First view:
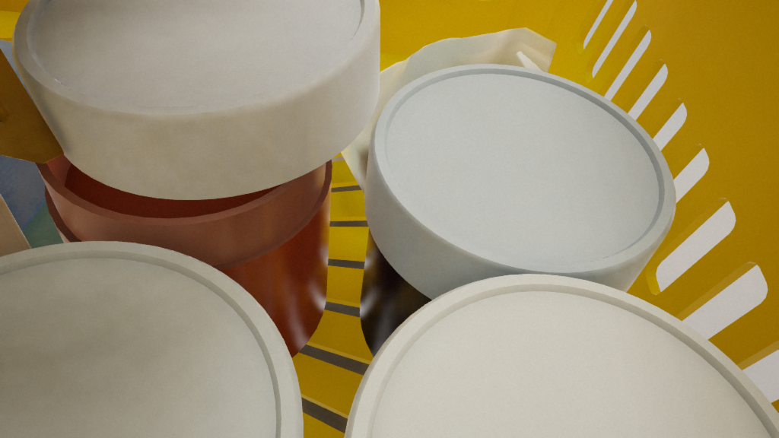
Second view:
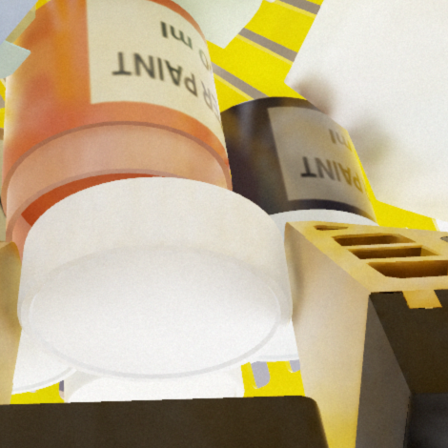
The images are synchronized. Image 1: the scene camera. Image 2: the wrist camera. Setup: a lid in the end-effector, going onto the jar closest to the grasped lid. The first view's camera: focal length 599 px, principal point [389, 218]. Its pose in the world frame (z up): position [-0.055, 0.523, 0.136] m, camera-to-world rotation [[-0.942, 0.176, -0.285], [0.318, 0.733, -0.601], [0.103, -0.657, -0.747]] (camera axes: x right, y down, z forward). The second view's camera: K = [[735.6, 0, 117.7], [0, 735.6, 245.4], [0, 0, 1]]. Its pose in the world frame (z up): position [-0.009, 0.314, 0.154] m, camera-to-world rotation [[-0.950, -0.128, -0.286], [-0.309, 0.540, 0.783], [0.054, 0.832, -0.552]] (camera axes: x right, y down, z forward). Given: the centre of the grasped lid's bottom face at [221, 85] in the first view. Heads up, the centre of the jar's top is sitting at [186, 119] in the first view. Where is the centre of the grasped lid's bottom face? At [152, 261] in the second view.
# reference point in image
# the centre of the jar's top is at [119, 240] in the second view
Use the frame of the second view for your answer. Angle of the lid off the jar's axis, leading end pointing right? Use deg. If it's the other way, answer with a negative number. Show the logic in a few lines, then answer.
Leading end at [152, 261]
10 mm back along its center line: [153, 301]
If it were straight, that would be at [156, 303]
The difference has a component of 3.2 px left
At about 4.92 px/mm, that's 3.2 / 4.92 = 0.7 mm
Its rear end leans asin(0.7 / 10) = 4° that way, so its leading end points right
Answer: 4
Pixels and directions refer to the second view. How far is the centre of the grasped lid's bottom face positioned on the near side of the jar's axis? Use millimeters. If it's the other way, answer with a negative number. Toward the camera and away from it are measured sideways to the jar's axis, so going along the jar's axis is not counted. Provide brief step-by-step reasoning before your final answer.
The second view: leading end at [152, 261], jar at [119, 240]
The first view: leading end at [221, 85], jar at [186, 119]
Let g be the gap along the axis, d the offset away from the second view's camera, and s the offset to the right in the second view
s ≈ 6.6 mm
In the second view it looks 4.8 mm out along the axis: 0.83 g + 0.56 d - 0.01 s = 4.8
In the first view it looks 4.9 mm out along the axis: 0.78 g - 0.59 d + 0.23 s = 4.9
Solving: g = 5.1 mm, d = 1.1 mm
Answer: -1.1
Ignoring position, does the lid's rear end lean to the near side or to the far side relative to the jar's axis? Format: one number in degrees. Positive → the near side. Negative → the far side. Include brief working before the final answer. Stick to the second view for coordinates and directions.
Leading end at [152, 261]
10 mm back along its center line: [153, 301]
If it were straight, that would be at [156, 303]
The difference has a component of 1.2 px to the near side
At about 2.39 px/mm, that's 1.2 / 2.39 = 0.5 mm
Its rear end leans asin(0.5 / 10) = 3° that way, so its leading end points to the far side
Answer: 3
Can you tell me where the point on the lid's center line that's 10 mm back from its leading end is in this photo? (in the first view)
[209, 33]
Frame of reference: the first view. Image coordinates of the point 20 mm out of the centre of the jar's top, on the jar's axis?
[166, 14]
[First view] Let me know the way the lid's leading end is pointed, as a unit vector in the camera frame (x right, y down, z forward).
[-0.02, 0.66, 0.75]
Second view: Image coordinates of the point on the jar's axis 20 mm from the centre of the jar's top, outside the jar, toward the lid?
[125, 324]
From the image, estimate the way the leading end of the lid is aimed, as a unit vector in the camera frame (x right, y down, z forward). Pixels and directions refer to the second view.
[0.02, -0.81, 0.59]
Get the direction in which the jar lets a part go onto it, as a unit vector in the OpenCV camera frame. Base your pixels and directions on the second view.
[-0.05, -0.83, 0.55]
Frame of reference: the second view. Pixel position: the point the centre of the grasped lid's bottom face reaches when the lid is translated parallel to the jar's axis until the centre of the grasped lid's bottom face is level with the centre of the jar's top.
[151, 241]
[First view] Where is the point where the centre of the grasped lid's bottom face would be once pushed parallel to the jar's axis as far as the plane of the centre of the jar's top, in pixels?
[224, 109]
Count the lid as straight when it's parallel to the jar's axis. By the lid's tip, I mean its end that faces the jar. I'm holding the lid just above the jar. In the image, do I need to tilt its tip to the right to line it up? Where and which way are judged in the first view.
No
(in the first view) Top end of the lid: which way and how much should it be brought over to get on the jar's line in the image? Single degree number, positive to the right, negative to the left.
5°
